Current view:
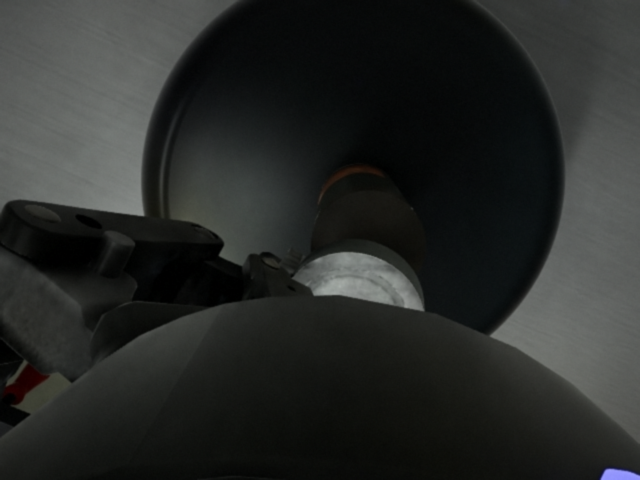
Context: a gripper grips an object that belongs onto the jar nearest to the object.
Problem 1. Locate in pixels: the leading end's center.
(354, 304)
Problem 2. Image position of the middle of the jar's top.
(368, 247)
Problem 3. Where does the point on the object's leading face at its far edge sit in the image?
(361, 365)
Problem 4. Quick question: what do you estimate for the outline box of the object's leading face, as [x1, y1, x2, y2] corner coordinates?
[287, 239, 423, 365]
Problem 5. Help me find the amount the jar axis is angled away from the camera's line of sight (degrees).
15.6°
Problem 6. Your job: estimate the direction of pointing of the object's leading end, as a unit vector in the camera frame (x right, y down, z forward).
[0.15, -0.28, 0.95]
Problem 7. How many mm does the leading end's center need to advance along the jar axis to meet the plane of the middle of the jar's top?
31.5 mm
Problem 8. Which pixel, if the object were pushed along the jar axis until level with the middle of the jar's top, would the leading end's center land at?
(352, 271)
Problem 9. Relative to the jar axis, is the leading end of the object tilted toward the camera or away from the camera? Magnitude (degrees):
toward, 1.4°
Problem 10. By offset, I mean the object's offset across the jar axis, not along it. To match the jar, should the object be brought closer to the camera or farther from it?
Closer
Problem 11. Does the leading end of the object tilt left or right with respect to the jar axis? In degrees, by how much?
right, 6.5°
